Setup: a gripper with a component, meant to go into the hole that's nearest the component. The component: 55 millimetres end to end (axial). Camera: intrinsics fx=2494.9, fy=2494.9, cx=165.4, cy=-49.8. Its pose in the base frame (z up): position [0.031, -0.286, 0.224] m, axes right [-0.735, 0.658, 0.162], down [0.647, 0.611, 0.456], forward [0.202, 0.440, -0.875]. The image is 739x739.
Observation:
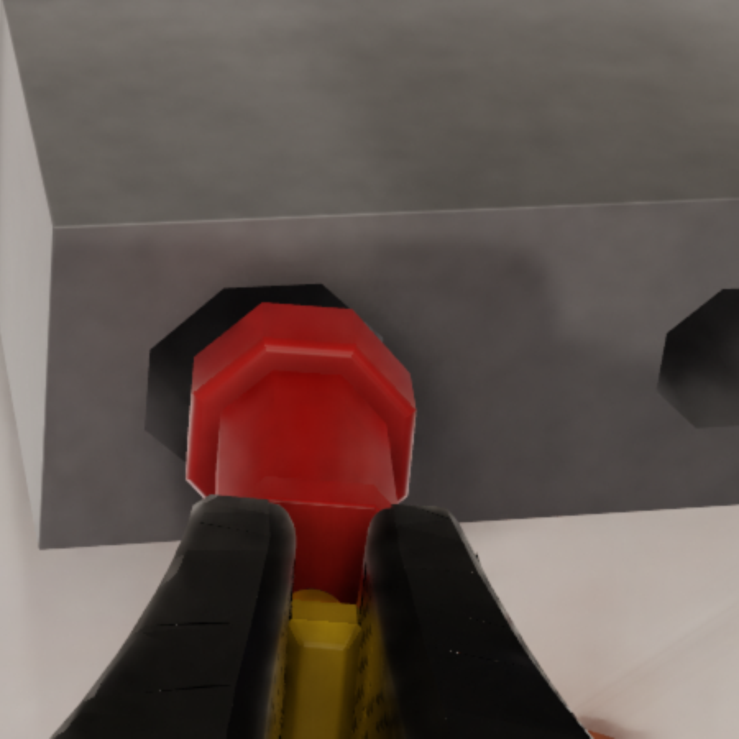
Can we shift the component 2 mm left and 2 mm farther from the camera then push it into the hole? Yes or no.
No. Swing the component's rear end 6.3 degrees right and 17.1 degrees farther from the camera, pivoting on its leading end. Then make that move, and push it straight in.
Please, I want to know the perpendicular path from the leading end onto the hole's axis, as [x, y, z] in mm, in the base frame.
[2.9, 0.4, 0.0]
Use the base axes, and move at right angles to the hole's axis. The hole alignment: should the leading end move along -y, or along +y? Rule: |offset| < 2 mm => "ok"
ok
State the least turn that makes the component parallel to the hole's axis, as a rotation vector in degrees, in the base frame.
[-18, 2, 0]
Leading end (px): (298, 402)
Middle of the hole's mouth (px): (263, 383)
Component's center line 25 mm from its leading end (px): (305, 529)
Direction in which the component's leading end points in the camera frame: [0.03, -0.22, 0.97]
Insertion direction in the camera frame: [-0.16, -0.46, 0.87]
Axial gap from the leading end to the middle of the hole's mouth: 6 mm
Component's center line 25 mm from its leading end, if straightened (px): (363, 595)
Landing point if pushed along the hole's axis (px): (284, 361)
